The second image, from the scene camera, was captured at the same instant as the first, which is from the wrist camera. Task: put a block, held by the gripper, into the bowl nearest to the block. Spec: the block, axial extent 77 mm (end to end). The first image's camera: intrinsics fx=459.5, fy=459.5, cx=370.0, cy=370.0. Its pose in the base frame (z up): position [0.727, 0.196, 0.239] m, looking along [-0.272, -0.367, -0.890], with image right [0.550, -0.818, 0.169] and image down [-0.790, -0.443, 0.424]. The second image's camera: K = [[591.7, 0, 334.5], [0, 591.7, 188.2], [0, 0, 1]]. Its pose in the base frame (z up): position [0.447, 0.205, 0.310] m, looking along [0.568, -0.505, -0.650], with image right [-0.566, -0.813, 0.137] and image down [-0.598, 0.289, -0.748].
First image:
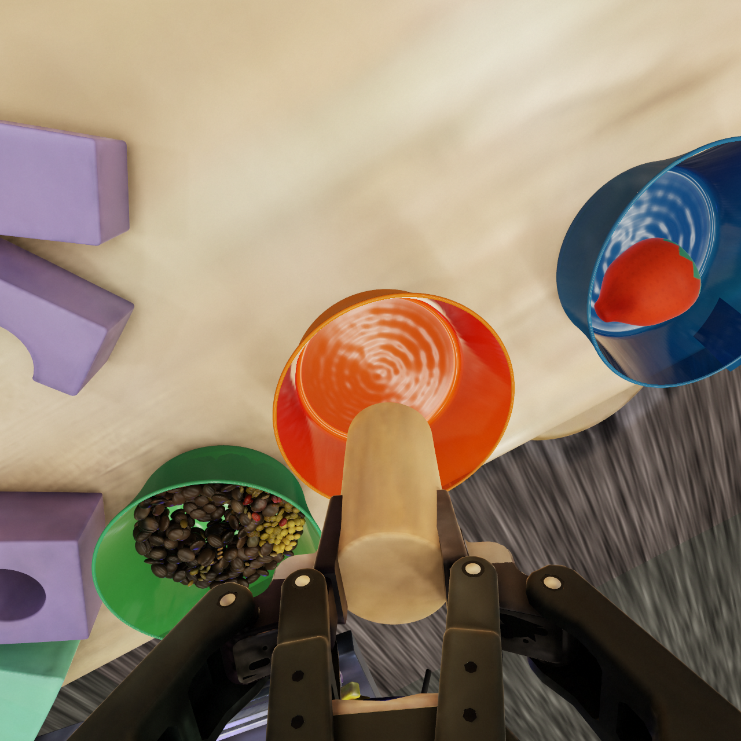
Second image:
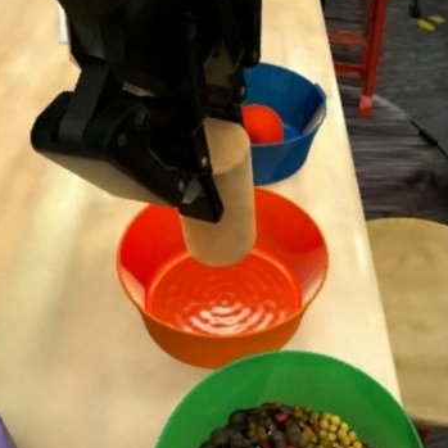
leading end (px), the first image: [389, 438]
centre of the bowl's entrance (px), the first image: [398, 413]
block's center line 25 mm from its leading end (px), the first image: [388, 473]
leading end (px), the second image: [221, 237]
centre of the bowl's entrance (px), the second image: [226, 250]
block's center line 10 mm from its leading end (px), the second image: [219, 227]
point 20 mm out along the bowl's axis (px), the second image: [227, 225]
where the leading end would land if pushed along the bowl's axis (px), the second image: [220, 260]
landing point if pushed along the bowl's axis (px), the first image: [381, 416]

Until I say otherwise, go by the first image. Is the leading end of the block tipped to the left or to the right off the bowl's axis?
right

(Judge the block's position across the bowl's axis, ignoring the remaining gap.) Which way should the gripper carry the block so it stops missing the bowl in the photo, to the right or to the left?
It should carry it to the right.

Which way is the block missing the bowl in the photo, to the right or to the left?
It's missing it to the left.
